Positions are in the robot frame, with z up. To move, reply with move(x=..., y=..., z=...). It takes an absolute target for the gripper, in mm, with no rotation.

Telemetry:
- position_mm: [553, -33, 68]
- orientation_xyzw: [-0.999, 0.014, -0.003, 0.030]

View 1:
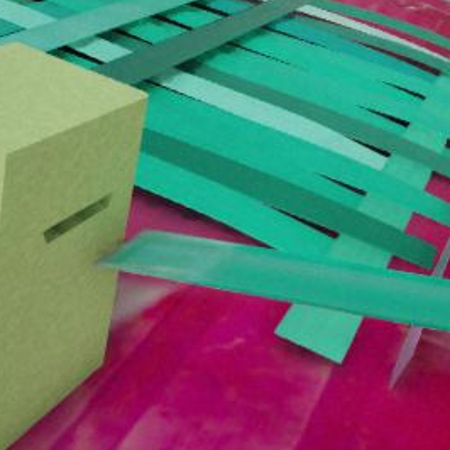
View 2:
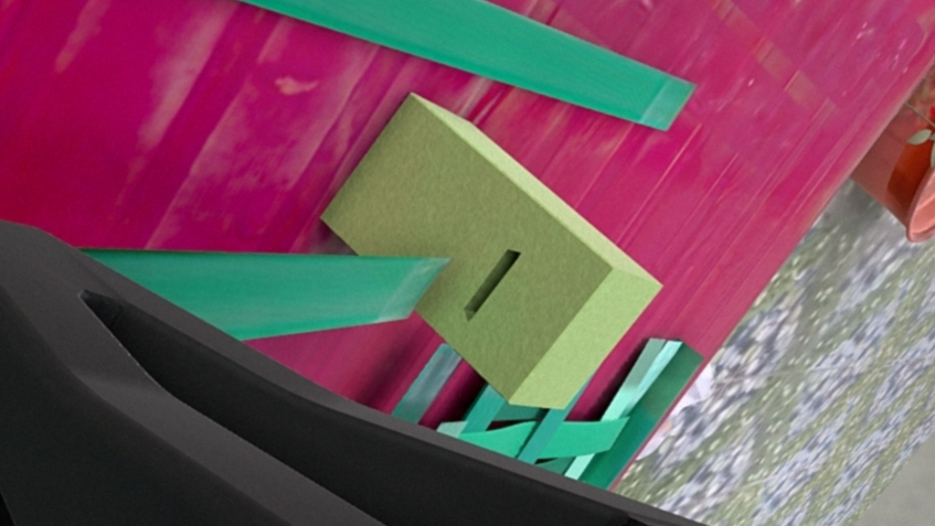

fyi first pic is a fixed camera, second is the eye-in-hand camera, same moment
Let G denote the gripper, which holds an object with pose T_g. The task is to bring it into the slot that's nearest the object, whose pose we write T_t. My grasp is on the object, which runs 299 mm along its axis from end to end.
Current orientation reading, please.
[-0.999, 0.014, -0.003, 0.030]
